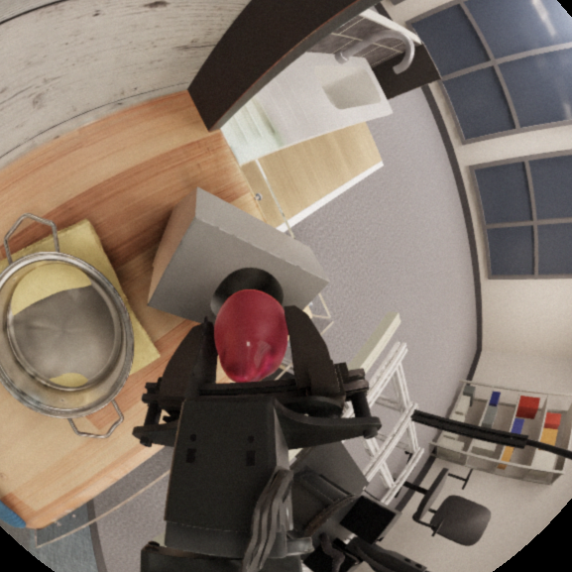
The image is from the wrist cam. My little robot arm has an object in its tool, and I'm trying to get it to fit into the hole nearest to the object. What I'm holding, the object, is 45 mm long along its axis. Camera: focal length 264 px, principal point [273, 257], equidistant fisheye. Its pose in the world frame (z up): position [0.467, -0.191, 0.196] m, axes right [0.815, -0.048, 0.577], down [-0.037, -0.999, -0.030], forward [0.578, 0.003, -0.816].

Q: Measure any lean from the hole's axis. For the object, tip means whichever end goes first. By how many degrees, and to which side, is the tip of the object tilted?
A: 11° to the right
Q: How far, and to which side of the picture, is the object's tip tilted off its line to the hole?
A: 11° to the right
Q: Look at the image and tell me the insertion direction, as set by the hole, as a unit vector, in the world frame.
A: [0.28, 0.59, -0.76]
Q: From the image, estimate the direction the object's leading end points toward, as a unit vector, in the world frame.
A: [0.49, 0.52, -0.70]
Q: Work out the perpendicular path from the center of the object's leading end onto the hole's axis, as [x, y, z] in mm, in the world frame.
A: [-1.9, 4.9, 3.1]
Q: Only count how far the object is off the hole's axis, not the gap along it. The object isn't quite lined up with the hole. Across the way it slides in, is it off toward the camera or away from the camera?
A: away
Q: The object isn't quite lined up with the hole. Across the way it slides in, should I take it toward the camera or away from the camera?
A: toward
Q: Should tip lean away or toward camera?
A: toward
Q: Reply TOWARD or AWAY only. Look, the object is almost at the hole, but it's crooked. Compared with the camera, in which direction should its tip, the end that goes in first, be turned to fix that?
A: TOWARD
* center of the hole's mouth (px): [247, 298]
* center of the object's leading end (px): [251, 319]
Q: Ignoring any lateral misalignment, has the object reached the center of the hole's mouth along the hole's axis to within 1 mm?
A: no
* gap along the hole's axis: 10.8 mm
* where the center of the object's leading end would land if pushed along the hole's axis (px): [248, 305]
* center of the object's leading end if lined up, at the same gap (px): [250, 312]
